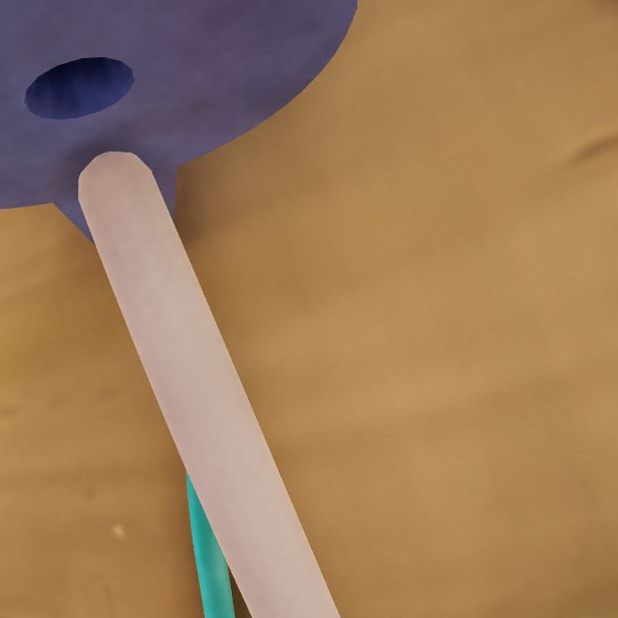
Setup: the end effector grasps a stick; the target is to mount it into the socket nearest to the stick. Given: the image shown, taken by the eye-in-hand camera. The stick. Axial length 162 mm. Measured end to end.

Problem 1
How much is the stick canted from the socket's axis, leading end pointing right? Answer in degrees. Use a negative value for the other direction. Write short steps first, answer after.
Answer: Leading end at (104, 158)
30 mm back along its center line: (225, 446)
If it were straight, that would be at (188, 459)
The difference has a component of 38.6 px right
At about 11.05 px/mm, that's 38.6 / 11.05 = 3.5 mm
Its rear end leans asin(3.5 / 30) = 7° that way, so its leading end points left
Answer: -7

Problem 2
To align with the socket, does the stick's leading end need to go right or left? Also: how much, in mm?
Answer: Left, 0.6 mm

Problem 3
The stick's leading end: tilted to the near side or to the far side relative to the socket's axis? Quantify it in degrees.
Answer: 0°

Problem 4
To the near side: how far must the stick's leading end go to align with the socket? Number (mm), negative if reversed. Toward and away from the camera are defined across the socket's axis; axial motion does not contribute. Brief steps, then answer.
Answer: Leading end at (104, 158), socket at (79, 90)
Gap along the axis ≈ 2.9 mm
Pushed straight in, it lands at (97, 133)
Its miss has a component of 46.4 px to the far side
Scale that way ≈ 5.05 px/mm
Offset = 46.4 / 5.05 = 9.2 mm
Answer: 9.2

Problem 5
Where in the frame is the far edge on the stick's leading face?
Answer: (106, 170)

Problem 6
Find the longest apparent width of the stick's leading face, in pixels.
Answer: 63 px

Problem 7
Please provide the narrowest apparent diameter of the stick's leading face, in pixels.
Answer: 25 px

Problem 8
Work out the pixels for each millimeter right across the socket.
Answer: 11.5

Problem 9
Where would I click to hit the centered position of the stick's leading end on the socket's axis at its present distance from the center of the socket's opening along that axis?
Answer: (86, 118)
